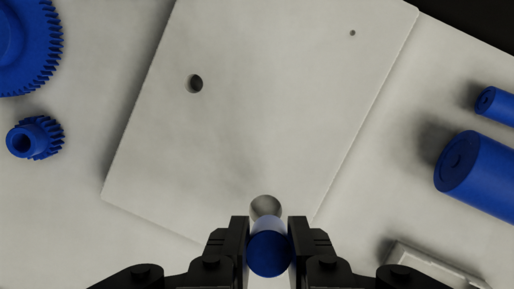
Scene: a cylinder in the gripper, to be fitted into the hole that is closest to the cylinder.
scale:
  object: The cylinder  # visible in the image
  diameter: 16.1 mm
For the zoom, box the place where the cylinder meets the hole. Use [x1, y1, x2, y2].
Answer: [180, 119, 350, 289]
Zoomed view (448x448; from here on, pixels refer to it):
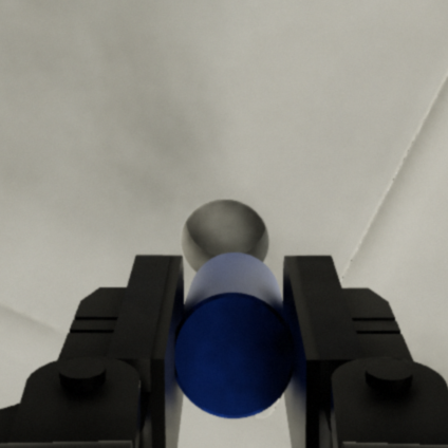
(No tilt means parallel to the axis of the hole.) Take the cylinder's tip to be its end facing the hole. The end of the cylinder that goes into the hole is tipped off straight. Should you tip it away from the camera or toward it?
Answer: toward
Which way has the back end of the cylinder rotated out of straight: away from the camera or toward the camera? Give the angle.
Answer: Toward the camera, 15°
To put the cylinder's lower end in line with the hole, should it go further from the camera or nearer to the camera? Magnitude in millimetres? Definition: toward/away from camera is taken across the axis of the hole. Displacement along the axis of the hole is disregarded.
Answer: nearer, 3 mm
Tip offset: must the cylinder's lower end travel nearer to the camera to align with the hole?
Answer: yes
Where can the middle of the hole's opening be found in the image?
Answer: [224, 241]
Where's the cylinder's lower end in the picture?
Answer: [234, 298]
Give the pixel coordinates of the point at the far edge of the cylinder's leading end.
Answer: [232, 344]
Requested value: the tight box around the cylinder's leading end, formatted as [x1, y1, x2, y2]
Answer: [189, 252, 280, 344]
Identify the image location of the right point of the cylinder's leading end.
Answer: [280, 300]
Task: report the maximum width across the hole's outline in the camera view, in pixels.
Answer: 87 px
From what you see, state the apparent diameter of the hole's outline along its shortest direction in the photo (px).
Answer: 81 px
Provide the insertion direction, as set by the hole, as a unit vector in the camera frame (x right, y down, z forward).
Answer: [0.04, -0.18, 0.98]
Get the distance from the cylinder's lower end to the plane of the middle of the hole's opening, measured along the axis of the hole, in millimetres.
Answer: 19 mm
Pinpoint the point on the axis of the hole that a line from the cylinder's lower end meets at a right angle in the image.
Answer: [222, 279]
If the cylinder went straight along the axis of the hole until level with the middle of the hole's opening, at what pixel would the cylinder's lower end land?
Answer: [236, 258]
